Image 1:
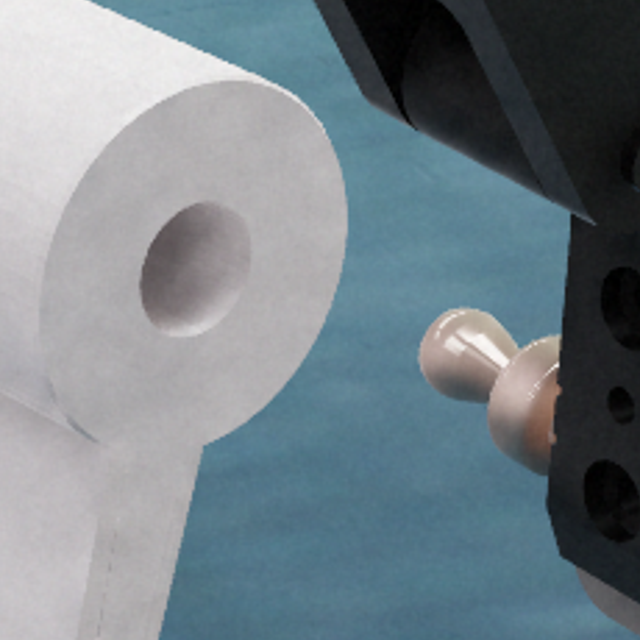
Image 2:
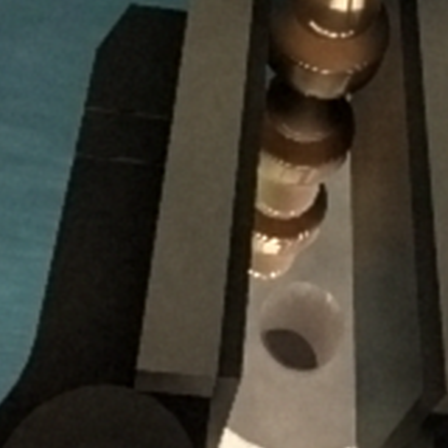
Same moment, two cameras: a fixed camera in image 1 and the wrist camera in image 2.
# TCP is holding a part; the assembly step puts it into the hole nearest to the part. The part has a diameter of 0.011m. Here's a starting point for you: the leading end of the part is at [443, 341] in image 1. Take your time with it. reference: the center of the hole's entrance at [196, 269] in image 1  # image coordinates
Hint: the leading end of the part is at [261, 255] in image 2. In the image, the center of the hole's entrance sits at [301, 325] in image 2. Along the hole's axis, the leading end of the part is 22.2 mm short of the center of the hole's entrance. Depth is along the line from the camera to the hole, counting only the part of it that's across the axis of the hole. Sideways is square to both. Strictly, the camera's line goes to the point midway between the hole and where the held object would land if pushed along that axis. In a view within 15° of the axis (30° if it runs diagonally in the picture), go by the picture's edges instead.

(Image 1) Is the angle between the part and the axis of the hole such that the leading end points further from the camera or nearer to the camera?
nearer
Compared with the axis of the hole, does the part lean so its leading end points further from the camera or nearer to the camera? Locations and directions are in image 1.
nearer
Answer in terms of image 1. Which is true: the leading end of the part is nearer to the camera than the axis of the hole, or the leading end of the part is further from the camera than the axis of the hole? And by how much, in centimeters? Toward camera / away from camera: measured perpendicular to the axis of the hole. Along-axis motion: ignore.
0.77 cm further
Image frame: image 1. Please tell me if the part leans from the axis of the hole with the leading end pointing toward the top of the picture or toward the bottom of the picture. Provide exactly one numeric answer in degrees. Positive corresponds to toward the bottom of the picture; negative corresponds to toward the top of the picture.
-3
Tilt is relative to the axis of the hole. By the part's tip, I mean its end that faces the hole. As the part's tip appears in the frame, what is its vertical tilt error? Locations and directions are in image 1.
Tip tilted up
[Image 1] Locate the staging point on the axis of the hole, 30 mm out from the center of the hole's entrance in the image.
[428, 383]
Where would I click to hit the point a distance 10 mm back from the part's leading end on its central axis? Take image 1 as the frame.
[523, 388]
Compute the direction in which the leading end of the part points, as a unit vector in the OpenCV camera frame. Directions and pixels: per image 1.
[-0.61, -0.36, 0.71]
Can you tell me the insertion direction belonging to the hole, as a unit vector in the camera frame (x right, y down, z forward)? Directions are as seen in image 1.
[-0.61, -0.29, 0.74]
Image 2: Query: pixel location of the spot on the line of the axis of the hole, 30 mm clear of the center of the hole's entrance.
[341, 247]
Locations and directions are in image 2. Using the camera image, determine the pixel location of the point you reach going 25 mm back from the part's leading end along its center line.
[291, 152]
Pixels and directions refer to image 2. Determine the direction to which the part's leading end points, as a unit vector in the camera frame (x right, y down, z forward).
[-0.16, 0.63, 0.76]
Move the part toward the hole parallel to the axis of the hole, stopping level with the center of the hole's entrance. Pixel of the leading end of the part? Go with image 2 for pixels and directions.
[242, 312]
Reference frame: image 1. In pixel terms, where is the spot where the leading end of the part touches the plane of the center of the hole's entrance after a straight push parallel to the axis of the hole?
[272, 259]
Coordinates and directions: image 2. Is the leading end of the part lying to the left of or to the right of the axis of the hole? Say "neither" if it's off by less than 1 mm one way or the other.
left
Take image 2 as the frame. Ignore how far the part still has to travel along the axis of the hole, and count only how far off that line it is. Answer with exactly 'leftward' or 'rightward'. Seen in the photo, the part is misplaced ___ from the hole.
leftward
